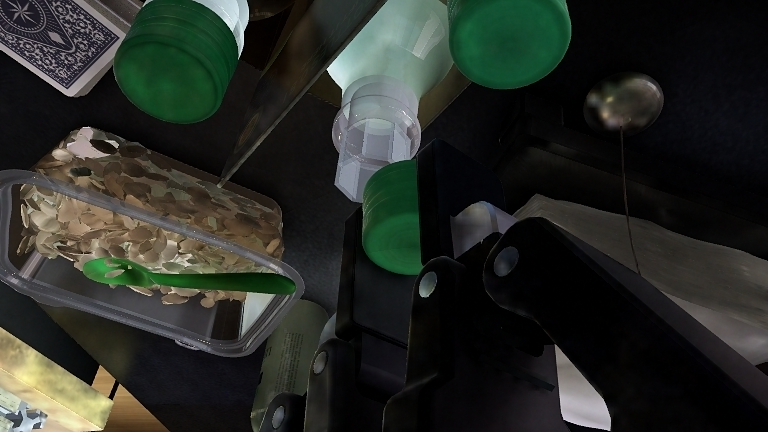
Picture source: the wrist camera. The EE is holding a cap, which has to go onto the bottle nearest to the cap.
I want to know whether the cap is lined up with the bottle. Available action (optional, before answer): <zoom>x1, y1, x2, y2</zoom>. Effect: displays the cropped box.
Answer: <zoom>310, 30, 570, 290</zoom>
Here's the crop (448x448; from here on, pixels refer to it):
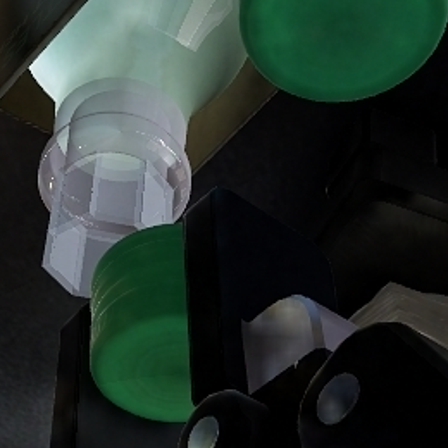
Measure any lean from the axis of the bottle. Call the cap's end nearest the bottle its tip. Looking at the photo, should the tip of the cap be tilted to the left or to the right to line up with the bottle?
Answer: To the right.
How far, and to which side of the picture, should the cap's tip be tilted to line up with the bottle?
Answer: 3° to the right
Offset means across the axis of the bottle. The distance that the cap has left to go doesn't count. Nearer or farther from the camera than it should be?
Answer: nearer
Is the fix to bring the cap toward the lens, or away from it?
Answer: Away from the lens, 3 mm.
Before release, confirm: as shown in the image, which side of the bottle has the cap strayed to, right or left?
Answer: Right
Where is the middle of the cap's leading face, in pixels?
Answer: [177, 279]
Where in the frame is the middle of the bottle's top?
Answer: [105, 259]
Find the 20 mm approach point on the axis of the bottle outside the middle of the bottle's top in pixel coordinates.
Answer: [93, 359]
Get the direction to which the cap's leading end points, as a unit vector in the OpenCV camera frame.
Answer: [0.01, -0.73, 0.68]
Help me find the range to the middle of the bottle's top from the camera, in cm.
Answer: 16.4 cm
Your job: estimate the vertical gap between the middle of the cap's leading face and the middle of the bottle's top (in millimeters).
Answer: 6 mm
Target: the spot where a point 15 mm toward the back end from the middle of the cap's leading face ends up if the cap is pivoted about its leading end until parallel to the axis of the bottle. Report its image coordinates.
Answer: [172, 357]
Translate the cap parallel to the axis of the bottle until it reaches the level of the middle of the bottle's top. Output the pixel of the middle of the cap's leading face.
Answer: [178, 251]
